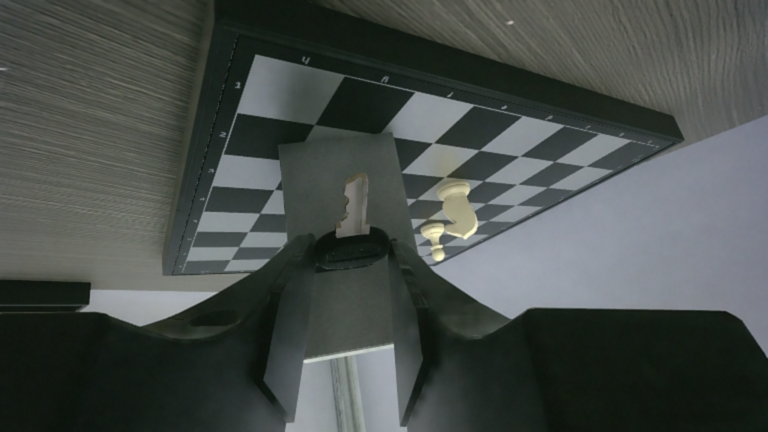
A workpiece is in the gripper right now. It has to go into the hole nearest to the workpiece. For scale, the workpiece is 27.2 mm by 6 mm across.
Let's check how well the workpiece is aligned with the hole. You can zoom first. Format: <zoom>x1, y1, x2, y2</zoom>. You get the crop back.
<zoom>240, 90, 470, 320</zoom>
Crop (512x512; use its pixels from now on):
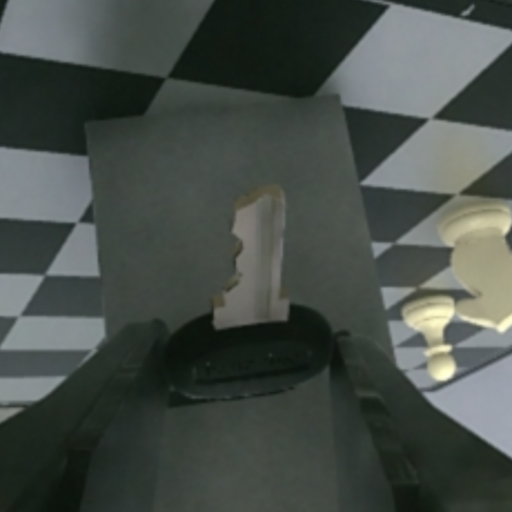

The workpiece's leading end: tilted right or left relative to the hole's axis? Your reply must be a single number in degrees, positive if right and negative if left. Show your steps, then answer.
Leading end at (249, 383)
50 mm back along its center line: (251, 250)
If it were straight, that would be at (247, 277)
The difference has a component of 3.1 px right
At about 8.13 px/mm, that's 3.1 / 8.13 = 0.4 mm
Its back end leans asin(0.4 / 50) = 0° that way
Final answer: 0

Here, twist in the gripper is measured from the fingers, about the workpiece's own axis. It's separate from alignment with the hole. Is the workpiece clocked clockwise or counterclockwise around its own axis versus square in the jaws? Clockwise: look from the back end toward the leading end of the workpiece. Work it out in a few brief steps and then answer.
Across its leading end, its midline runs from (201, 390) to (296, 376)
Square in the fingers, that would run from (201, 382) to (297, 384)
So it's rolled about 9° counterclockwise
Final answer: counterclockwise

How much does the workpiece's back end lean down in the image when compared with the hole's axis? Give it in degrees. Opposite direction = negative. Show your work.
Leading end at (249, 383)
50 mm back along its center line: (251, 250)
If it were straight, that would be at (247, 277)
The difference has a component of 27.3 px up in the image
At about 7.49 px/mm, that's 27.3 / 7.49 = 3.6 mm
Its back end leans asin(3.6 / 50) = 4° that way, so its leading end points down in the image
Final answer: -4

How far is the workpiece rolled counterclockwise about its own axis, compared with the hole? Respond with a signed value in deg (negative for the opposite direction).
0

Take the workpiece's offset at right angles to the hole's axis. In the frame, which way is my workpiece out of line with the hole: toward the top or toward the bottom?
bottom
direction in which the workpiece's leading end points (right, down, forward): [-0.08, 0.43, 0.90]
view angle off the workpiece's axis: 19°
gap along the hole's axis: 26.9 mm
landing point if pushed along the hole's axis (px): (249, 418)
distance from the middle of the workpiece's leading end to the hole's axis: 10.4 mm
